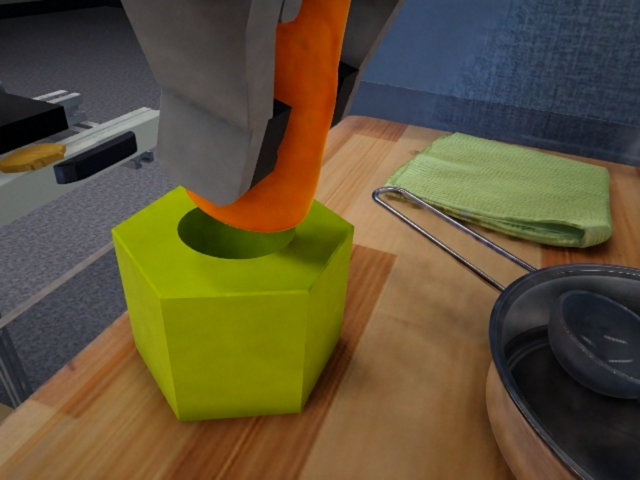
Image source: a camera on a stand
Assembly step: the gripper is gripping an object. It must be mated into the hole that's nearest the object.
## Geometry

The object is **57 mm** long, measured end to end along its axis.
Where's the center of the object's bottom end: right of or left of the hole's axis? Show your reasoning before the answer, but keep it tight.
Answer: Leading end at [247, 193], hole at [237, 226]
Gap along the axis ≈ 14.1 mm
Pushed straight in, it lands at [248, 239]
Its miss has a component of 10.7 px right
Scale that way ≈ 3.72 px/mm
Offset = 10.7 / 3.72 = 2.9 mm
Answer: right

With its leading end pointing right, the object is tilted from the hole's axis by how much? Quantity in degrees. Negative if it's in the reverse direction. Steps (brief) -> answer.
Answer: Leading end at [247, 193]
30 mm back along its center line: [277, 79]
If it were straight, that would be at [244, 68]
The difference has a component of 31.3 px right
At about 4.73 px/mm, that's 31.3 / 4.73 = 6.6 mm
Its top leans asin(6.6 / 30) = 13° that way, so its leading end points left
Answer: -13

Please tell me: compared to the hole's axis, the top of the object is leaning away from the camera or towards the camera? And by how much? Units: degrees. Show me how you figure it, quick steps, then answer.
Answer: If it were straight, the object would be seen about 62° from end-on
It's seen about 55° from end-on
Its top leans 62 - 55 = 7° towards the camera, so its leading end points away from the camera
Answer: 7° towards

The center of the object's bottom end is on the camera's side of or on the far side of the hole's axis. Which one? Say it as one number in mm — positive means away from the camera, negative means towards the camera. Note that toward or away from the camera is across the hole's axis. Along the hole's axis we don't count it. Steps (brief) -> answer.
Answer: Leading end at [247, 193], hole at [237, 226]
Gap along the axis ≈ 14.1 mm
Pushed straight in, it lands at [248, 239]
Its miss has a component of 13.7 px towards the camera
Scale that way ≈ 1.99 px/mm
Offset = 13.7 / 1.99 = 6.9 mm
Answer: -6.9
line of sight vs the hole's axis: 58°
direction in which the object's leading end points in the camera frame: [-0.30, 0.74, 0.60]
